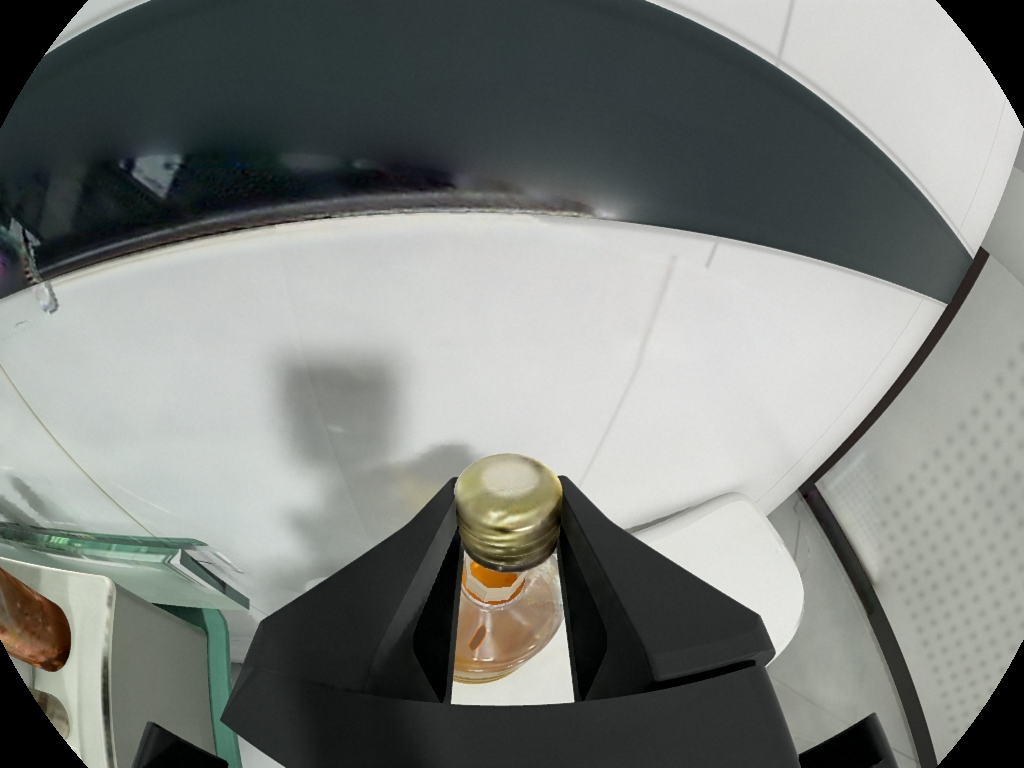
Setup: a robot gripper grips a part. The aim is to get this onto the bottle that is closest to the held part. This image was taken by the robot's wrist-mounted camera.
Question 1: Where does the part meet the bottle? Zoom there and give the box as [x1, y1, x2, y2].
[380, 460, 590, 670]
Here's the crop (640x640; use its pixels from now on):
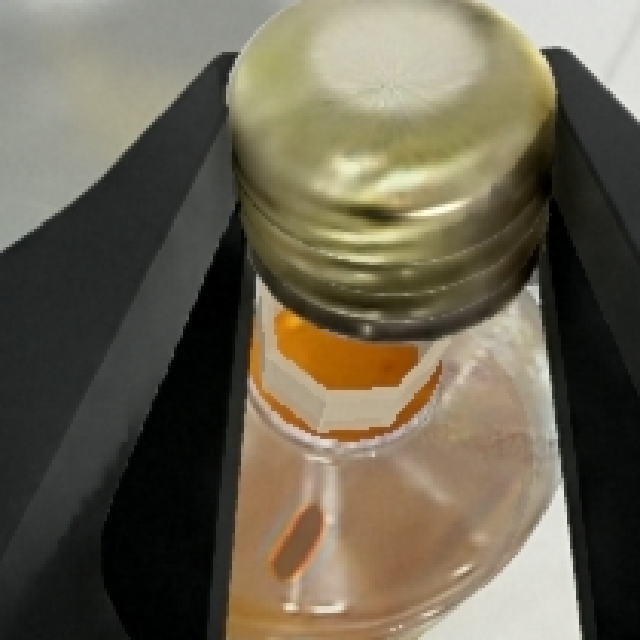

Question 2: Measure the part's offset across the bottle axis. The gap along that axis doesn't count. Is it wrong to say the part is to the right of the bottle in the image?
No

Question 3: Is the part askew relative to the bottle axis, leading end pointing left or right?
Right

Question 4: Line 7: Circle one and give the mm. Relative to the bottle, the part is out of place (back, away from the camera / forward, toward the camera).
Forward, toward the camera, 2 mm

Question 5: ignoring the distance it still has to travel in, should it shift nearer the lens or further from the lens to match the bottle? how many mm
further from the lens, 2 mm

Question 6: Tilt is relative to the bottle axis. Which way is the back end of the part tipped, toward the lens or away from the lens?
Away from the lens

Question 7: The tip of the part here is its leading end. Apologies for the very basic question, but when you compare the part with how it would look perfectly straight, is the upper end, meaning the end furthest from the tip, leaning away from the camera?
Yes

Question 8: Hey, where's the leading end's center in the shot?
(395, 214)

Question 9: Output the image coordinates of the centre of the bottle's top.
(355, 315)

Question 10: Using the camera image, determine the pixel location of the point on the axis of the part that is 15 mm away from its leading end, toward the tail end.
(396, 114)

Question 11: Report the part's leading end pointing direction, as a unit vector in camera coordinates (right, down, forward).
[-0.01, 0.83, 0.55]

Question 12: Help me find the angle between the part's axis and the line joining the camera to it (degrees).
35 deg

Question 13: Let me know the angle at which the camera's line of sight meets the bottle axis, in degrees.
20 deg

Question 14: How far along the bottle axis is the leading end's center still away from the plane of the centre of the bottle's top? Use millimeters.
34 mm

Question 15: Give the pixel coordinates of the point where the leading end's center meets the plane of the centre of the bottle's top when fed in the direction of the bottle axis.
(357, 328)
